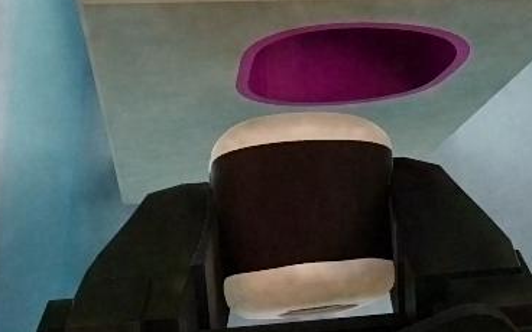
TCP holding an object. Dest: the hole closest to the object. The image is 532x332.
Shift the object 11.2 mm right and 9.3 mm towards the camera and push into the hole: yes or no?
Yes. It's already straight, so go ahead.

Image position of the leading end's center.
(293, 129)

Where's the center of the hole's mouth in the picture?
(348, 68)

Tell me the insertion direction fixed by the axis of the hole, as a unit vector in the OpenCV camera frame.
[-0.10, -0.93, 0.34]

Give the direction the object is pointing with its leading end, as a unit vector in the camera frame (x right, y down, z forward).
[-0.11, -0.93, 0.34]

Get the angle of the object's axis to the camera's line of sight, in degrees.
76

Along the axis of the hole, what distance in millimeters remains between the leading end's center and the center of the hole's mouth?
8.3 mm

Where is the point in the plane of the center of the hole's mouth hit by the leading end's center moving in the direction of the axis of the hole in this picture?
(290, 87)

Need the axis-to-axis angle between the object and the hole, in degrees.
1
